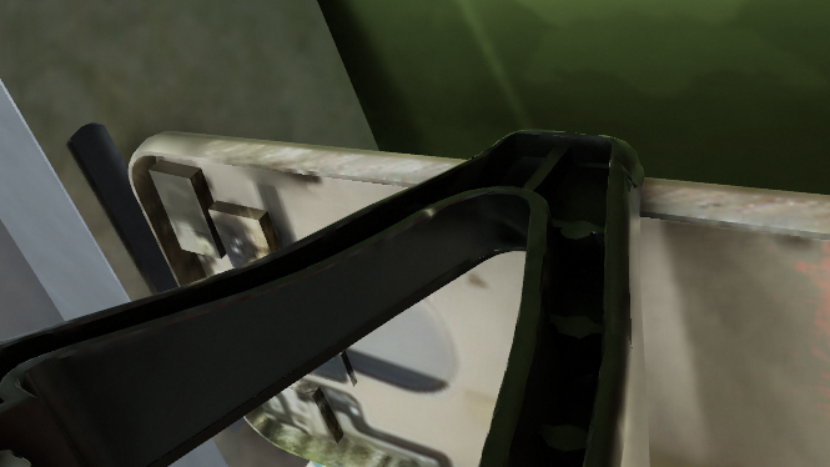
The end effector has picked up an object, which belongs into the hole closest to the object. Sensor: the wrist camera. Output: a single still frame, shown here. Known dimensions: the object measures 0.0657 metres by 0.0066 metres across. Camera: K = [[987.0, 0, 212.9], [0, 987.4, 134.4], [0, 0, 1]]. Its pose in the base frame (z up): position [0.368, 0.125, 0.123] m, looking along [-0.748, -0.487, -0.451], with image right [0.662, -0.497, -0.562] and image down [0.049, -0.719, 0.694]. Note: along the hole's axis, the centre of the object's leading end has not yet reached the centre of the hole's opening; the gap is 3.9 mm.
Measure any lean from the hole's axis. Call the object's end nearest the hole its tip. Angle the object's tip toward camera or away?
away
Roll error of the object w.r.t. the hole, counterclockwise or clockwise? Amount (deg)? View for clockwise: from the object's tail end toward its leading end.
2 degrees clockwise
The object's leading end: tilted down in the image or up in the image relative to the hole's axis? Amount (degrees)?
0 degrees
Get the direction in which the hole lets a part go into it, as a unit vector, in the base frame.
[-1.00, 0.00, 0.00]
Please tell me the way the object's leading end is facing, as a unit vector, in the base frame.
[-1.00, 0.06, 0.04]
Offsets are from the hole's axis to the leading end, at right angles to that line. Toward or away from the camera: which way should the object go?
Toward the camera
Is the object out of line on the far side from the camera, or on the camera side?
On the far side from the camera, 2.3 mm.
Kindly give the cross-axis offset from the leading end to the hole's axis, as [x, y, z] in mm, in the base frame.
[0.0, 2.0, 1.2]
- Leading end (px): (195, 292)
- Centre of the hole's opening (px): (170, 286)
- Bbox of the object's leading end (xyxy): [122, 154, 255, 415]
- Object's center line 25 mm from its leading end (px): (309, 321)
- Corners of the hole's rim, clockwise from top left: (63, 140), (97, 113), (258, 406), (233, 436)
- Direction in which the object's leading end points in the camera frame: [-0.71, -0.07, 0.70]
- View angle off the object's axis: 46 degrees
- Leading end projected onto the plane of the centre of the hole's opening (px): (180, 288)
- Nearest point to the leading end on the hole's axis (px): (185, 290)
